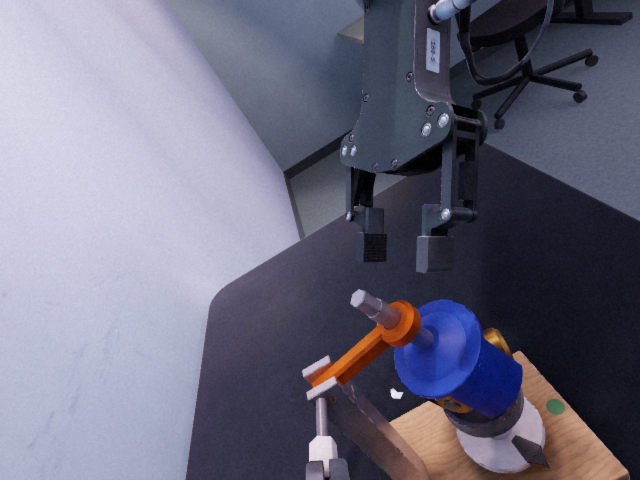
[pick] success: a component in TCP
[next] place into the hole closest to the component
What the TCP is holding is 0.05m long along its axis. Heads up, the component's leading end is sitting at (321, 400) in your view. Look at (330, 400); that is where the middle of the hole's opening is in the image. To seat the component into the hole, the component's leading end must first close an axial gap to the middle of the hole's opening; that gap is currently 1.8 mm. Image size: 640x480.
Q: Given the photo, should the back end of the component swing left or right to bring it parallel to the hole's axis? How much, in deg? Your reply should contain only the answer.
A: 8.1 degrees right

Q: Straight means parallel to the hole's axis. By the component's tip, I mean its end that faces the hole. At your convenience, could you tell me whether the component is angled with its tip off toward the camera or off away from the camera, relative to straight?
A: Away

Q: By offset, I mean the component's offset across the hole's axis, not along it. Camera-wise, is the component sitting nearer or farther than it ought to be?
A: nearer

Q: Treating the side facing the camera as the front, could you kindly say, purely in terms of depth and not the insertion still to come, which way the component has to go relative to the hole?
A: Toward the back

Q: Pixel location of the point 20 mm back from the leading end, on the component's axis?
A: (322, 430)

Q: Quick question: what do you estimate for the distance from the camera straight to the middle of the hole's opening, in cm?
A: 23.9 cm

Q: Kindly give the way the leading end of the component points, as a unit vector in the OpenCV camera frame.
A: [-0.03, -0.39, 0.92]

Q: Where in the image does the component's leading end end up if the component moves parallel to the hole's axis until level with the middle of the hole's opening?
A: (320, 397)
